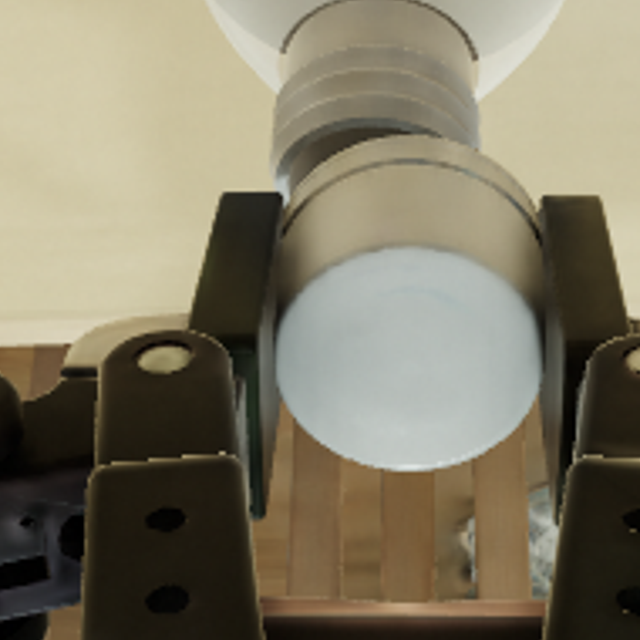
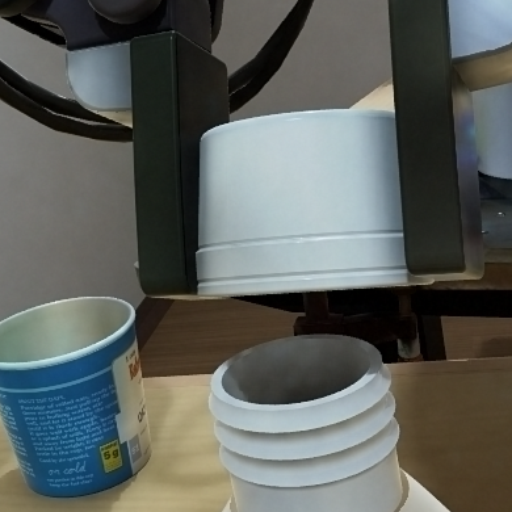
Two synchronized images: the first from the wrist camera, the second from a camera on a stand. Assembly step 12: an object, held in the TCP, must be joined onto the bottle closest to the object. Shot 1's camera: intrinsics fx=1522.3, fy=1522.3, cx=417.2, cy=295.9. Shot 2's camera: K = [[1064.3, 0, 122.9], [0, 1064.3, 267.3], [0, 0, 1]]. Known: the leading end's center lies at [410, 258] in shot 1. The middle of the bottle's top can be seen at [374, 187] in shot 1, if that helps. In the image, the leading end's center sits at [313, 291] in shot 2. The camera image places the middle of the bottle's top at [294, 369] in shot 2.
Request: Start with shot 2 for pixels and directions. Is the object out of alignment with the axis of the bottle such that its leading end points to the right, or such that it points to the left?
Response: Left

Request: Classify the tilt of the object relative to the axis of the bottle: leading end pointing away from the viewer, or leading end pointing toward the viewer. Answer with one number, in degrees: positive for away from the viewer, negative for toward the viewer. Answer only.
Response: -20

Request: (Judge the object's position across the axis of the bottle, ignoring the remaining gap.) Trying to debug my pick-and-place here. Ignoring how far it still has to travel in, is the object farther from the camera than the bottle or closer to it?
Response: Closer

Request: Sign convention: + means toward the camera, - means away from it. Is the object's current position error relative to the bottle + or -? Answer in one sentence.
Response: The error is +.

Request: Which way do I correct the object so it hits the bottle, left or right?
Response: left

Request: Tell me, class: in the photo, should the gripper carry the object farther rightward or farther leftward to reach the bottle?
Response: It should carry it farther leftward.

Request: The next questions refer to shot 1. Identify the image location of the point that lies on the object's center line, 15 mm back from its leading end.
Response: [409, 324]

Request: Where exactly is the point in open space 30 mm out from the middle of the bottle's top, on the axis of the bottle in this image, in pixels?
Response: [366, 385]

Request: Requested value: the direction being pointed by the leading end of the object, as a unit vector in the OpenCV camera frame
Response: [0.01, -0.51, 0.86]

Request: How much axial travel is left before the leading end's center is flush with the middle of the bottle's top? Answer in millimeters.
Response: 11.9 mm

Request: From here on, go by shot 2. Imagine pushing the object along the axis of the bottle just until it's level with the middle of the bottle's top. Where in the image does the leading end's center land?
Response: [327, 367]

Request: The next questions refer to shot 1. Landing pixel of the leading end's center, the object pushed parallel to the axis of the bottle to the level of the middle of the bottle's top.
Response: [412, 185]
